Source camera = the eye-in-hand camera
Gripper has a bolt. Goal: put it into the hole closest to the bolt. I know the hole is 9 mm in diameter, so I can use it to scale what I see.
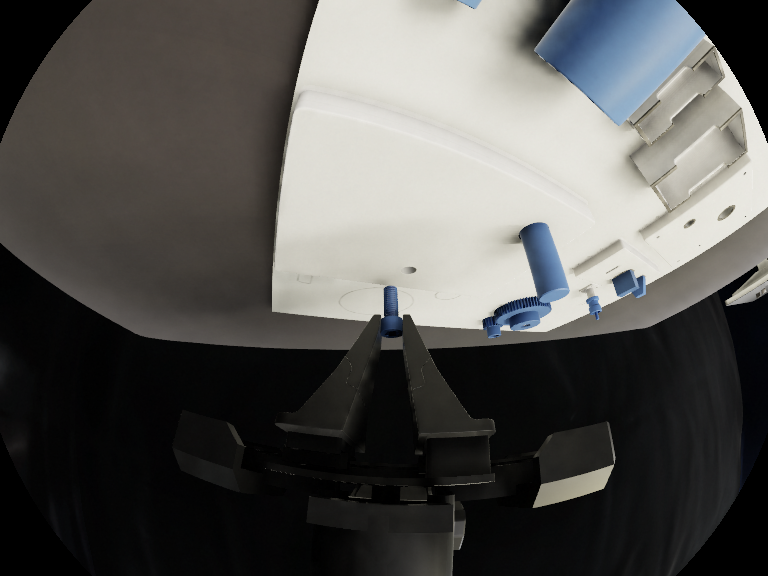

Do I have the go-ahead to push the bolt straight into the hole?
No. Swing the bolt's back end 7° to the far side, pivoting on its leading end. Move the bolt 11.3 mm right and 6.9 mm to the near side. Then guide it straight in.
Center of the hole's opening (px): (408,270)
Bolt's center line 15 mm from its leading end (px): (391,312)
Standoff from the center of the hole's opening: 7.9 mm
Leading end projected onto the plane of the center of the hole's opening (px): (389,277)
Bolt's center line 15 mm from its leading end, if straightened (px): (391,313)
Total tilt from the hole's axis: 7°
